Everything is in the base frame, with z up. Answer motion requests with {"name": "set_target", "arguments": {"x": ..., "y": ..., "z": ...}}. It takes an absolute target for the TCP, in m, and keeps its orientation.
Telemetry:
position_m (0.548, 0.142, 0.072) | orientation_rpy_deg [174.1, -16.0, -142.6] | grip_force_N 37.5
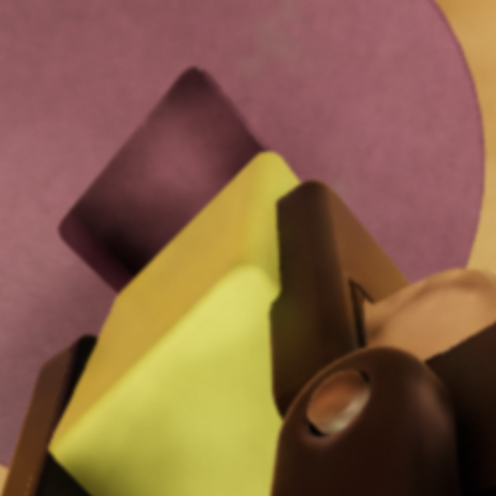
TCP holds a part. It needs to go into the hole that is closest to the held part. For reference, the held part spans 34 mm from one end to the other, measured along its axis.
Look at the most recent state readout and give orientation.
[174.1, -16.0, -142.6]
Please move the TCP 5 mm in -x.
{"name": "set_target", "arguments": {"x": 0.543, "y": 0.142, "z": 0.072}}
